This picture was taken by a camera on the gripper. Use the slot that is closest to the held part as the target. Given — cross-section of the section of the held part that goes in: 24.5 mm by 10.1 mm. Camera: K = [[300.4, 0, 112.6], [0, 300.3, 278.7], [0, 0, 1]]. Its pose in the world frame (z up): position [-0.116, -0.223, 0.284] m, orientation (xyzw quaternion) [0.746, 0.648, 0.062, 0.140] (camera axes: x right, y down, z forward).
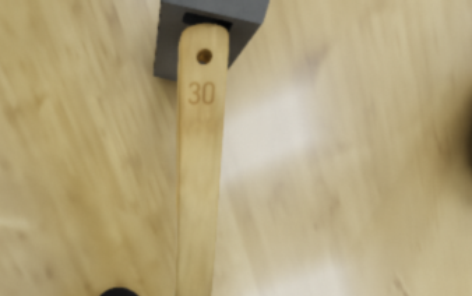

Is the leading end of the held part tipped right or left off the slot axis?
Left
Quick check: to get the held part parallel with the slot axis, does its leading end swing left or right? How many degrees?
13 deg right
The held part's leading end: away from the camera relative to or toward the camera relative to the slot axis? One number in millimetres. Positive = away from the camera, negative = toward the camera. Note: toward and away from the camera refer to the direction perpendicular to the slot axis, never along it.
+0.5
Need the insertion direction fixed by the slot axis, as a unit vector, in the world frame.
[-0.93, 0.37, 0.00]
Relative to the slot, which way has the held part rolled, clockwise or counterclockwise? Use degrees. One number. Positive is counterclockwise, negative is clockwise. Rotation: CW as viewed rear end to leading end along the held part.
0
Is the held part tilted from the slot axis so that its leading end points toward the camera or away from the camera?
Away
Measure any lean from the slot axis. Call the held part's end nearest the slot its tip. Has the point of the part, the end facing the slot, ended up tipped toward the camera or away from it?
Away from it
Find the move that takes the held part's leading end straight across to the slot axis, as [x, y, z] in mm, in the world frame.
[0.3, 0.8, 0.6]
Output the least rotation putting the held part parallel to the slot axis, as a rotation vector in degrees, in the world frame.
[5, 12, -12]
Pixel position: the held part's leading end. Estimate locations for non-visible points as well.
(203, 28)
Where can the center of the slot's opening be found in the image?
(206, 22)
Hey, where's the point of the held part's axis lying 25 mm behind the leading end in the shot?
(201, 78)
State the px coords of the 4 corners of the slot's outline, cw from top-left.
(184, 11), (234, 22), (228, 33), (181, 22)
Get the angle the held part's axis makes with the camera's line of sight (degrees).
55
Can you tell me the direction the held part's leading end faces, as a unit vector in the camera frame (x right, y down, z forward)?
[0.03, -1.00, -0.08]
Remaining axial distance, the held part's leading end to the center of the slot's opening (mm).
2.3 mm
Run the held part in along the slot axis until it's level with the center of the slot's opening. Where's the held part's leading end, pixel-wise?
(205, 22)
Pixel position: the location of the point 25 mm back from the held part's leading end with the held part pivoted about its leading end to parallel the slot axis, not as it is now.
(189, 82)
